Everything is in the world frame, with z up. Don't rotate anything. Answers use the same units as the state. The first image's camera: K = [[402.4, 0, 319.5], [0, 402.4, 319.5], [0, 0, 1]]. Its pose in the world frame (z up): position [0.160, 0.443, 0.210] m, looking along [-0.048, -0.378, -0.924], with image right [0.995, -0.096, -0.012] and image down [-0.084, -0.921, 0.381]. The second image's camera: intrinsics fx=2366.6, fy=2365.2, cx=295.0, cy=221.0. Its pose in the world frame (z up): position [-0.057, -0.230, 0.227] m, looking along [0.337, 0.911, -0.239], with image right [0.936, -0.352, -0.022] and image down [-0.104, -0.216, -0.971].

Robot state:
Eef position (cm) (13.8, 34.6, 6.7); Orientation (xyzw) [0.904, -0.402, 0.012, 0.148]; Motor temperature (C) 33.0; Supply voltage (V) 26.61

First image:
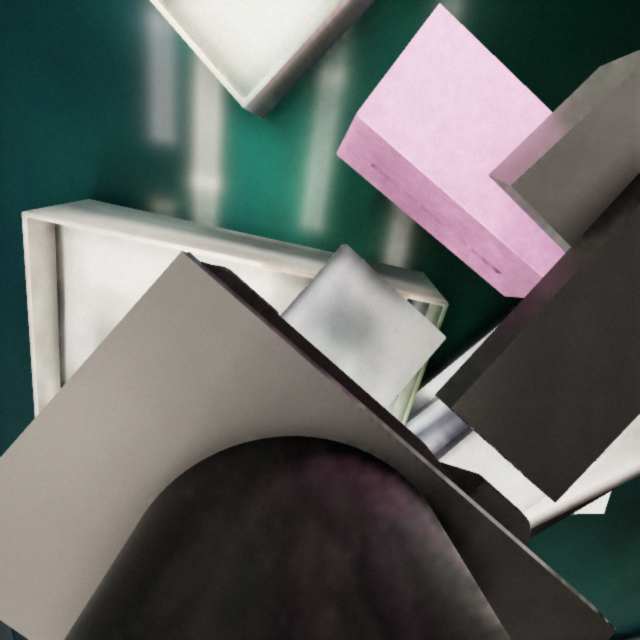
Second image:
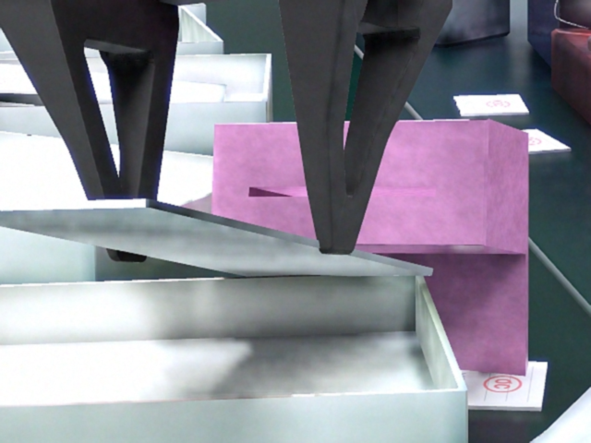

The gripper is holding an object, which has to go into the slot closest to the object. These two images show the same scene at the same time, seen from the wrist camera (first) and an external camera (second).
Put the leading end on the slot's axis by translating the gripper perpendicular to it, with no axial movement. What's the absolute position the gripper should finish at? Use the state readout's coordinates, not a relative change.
(13.4, 36.0, 9.1)
